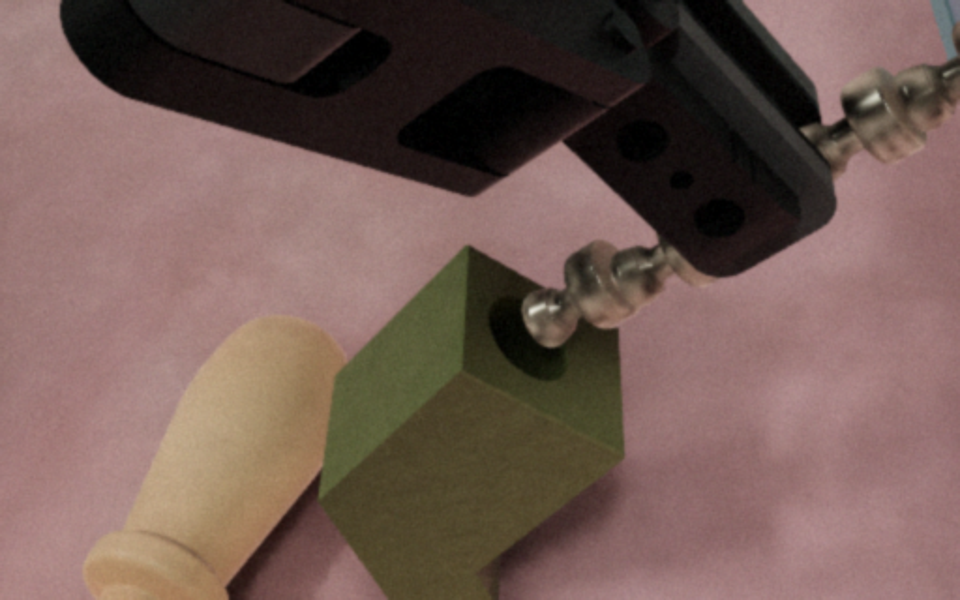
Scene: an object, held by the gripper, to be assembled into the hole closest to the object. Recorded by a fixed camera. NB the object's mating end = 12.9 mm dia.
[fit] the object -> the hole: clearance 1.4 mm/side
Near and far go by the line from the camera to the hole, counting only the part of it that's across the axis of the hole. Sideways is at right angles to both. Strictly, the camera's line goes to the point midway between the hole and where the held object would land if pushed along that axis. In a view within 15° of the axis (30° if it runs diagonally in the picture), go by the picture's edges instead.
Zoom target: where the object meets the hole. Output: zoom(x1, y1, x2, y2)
zoom(460, 200, 720, 460)
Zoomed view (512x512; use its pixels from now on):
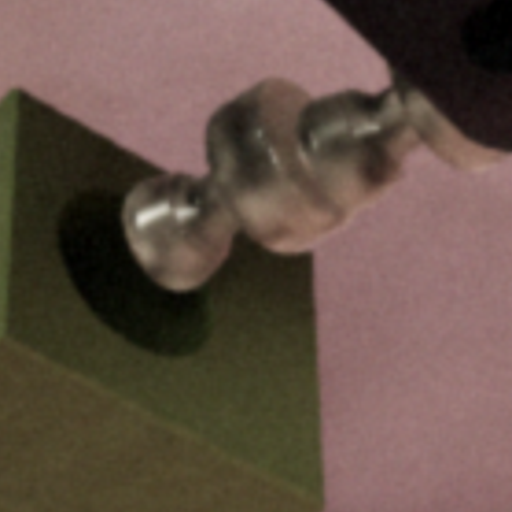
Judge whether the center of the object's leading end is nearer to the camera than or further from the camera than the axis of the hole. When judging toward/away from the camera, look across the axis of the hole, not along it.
Further
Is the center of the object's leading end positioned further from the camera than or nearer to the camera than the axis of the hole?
Further
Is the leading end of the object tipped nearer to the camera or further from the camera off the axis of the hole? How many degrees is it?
Nearer, 6 deg
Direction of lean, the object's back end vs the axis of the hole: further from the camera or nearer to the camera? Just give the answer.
Further
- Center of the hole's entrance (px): [136, 271]
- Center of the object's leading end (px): [150, 245]
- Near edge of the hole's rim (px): [92, 311]
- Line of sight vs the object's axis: 62 deg
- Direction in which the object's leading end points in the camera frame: [-0.74, 0.46, 0.49]
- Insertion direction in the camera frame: [-0.59, 0.56, 0.58]
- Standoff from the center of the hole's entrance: 1.5 mm
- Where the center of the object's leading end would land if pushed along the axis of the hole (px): [138, 256]
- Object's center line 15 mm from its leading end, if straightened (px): [270, 136]
